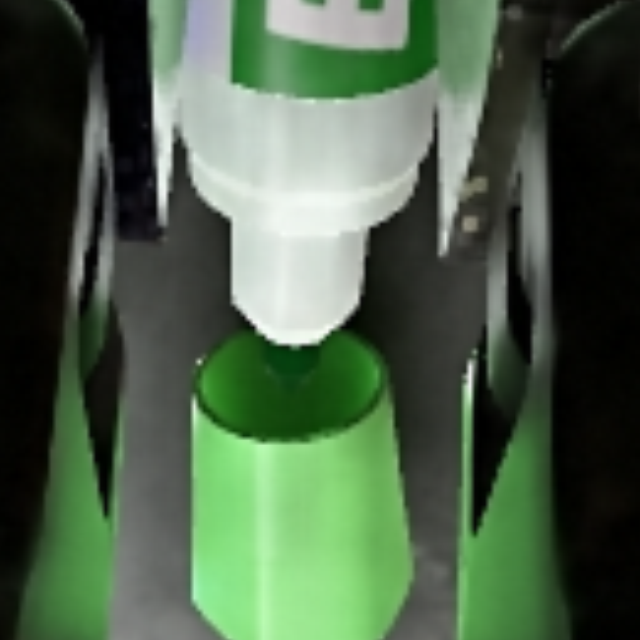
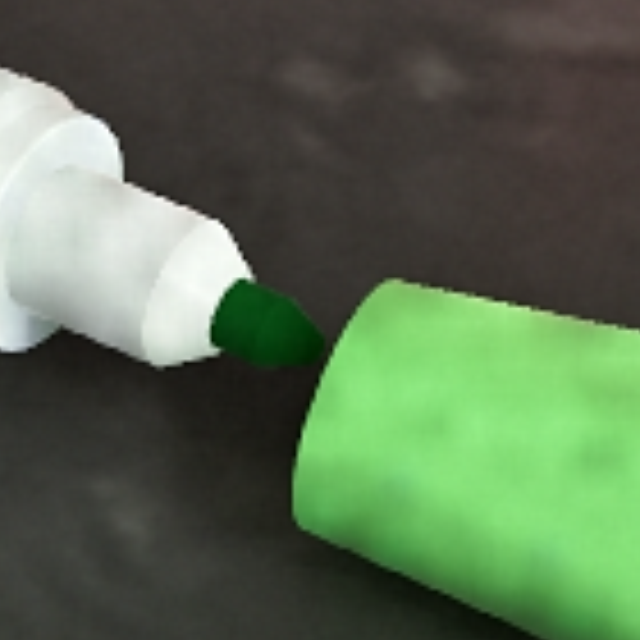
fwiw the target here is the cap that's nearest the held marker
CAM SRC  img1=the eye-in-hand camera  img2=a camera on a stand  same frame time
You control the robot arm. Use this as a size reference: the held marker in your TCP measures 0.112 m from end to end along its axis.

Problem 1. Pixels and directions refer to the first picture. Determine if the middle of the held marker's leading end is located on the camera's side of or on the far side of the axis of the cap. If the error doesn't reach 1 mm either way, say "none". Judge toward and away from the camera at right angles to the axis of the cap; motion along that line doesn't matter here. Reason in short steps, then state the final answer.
The first picture: leading end at (289, 386), cap at (289, 379)
The second picture: leading end at (319, 351), cap at (350, 406)
Let g be the gap along the axis, d the offset away from the first picture's camera, and s the offset to the right in the first picture
s ≈ -0.1 mm
In the first picture it looks -0.6 mm out along the axis: 0.78 g + 0.63 d = -0.6
In the second picture it looks 2.7 mm out along the axis: 0.96 g - 0.19 d - 0.19 s = 2.7
Solving: g = 2.1 mm, d = -3.5 mm
=> camera's side
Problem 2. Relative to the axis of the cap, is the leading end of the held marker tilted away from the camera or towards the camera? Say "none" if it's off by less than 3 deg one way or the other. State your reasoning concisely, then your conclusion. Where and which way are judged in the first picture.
If it were straight, the held marker would be seen about 51° from end-on
It's seen about 50° from end-on
Its back end leans 51 - 50 = 1° towards the camera, so its leading end points away from the camera
=> none
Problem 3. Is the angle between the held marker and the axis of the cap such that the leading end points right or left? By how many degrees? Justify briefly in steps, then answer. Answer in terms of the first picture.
Leading end at (289, 386)
20 mm back along its center line: (303, 161)
If it were straight, that would be at (274, 158)
The difference has a component of 28.7 px right
At about 14.79 px/mm, that's 28.7 / 14.79 = 1.9 mm
Its back end leans asin(1.9 / 20) = 5° that way, so its leading end points left
=> left, 5 deg
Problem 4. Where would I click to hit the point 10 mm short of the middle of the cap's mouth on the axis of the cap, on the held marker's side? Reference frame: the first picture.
(282, 274)
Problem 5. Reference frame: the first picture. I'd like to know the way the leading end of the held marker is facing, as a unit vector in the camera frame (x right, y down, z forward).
[-0.04, 0.91, 0.42]
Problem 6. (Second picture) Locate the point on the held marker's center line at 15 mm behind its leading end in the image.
(105, 260)
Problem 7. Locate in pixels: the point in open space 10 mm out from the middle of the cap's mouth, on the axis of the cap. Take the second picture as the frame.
(196, 355)
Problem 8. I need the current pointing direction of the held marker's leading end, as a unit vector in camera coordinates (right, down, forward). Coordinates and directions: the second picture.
[0.77, 0.43, -0.48]
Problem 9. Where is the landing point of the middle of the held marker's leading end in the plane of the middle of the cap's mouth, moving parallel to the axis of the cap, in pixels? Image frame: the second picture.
(354, 362)
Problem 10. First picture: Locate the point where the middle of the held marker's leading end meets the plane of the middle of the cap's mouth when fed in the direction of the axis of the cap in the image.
(290, 407)
